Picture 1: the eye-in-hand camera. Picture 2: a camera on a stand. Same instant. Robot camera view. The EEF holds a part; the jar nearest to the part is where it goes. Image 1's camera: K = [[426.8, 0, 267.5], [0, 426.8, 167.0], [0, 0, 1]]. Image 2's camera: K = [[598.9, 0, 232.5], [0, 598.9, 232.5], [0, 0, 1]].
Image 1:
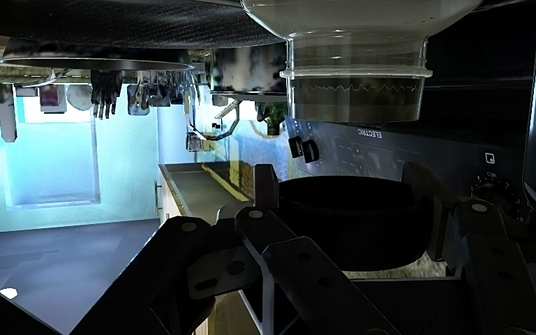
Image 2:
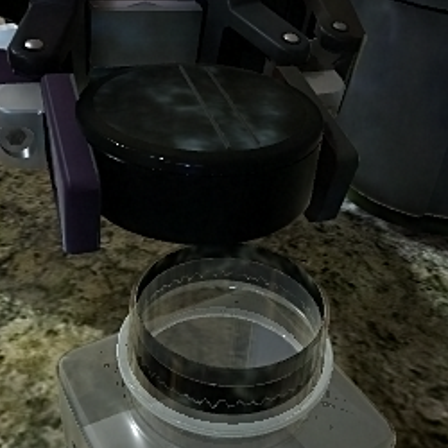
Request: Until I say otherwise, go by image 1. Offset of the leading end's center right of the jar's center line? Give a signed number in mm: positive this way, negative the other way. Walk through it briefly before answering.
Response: Leading end at (347, 189), jar at (351, 117)
Gap along the axis ≈ 24.5 mm
Pushed straight on, it lands at (349, 120)
Its miss has a component of 2.2 px left
Scale that way ≈ 2.8 px/mm
Offset = 2.2 / 2.8 = 0.8 mm
Answer: -0.8
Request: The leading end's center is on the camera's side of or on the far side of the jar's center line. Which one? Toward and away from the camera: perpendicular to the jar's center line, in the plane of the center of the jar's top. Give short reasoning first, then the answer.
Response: Image 1: leading end at (347, 189), jar at (351, 117)
Image 2: leading end at (197, 179), jar at (231, 297)
Let g be the gap along the axis, d the offset away from image 1's camera, and s the offset to the right in image 1
s ≈ -0.8 mm
In image 1 it looks 25.4 mm out along the axis: 1.0 g - 0.06 d = 25.4
In image 2 it looks -10.9 mm across the axis (right is positive): 0.61 d + 0.8 s = -10.9
Solving: g = 24.4 mm, d = -16.8 mm
Answer: Camera's side
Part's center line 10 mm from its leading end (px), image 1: (346, 217)
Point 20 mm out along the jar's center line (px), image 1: (350, 169)
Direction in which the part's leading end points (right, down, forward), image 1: [0.00, -0.98, -0.17]
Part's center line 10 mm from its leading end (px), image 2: (199, 141)
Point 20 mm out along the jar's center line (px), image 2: (238, 230)
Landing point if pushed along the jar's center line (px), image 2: (193, 260)
